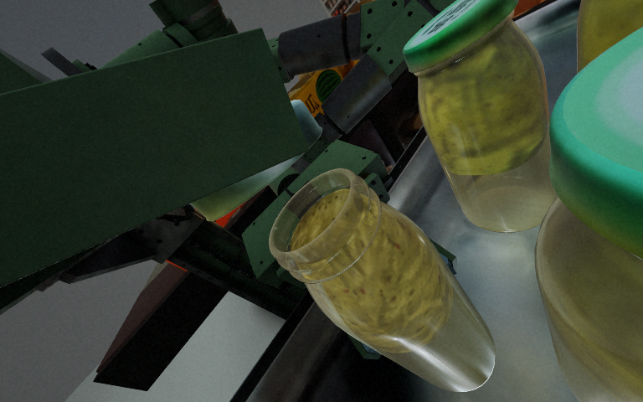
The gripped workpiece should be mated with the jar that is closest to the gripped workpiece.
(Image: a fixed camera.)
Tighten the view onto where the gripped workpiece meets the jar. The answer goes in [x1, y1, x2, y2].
[160, 50, 430, 320]
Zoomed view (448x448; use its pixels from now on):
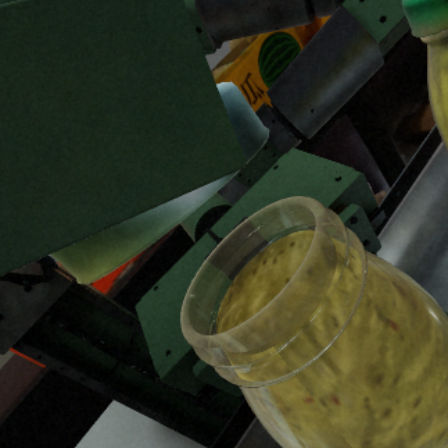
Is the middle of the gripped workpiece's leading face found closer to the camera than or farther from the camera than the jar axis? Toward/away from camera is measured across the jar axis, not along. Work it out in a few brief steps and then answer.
Leading end at (177, 202), jar at (245, 261)
Gap along the axis ≈ 19.3 mm
Pushed straight on, it lands at (233, 255)
Its miss has a component of 12.0 px farther from the camera
Scale that way ≈ 1.68 px/mm
Offset = 12.0 / 1.68 = 7.1 mm
So: farther
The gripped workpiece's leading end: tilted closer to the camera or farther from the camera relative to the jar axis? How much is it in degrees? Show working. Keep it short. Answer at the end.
If it were straight, the gripped workpiece would be seen about 80° from end-on
It's seen about 84° from end-on
Its rear end leans 84 - 80 = 4° farther from the camera, so its leading end points closer to the camera
So: closer, 4°
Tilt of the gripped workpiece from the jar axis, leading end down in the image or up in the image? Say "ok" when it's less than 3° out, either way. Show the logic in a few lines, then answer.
Leading end at (177, 202)
10 mm back along its center line: (146, 166)
If it were straight, that would be at (142, 169)
The difference has a component of 5.0 px up in the image
At about 4.65 px/mm, that's 5.0 / 4.65 = 1.1 mm
Its rear end leans asin(1.1 / 10) = 6° that way, so its leading end points down in the image
So: down
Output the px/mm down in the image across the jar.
4.2
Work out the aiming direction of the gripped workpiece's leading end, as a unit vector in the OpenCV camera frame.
[0.57, 0.73, 0.38]
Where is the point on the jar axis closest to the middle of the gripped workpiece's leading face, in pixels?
(184, 203)
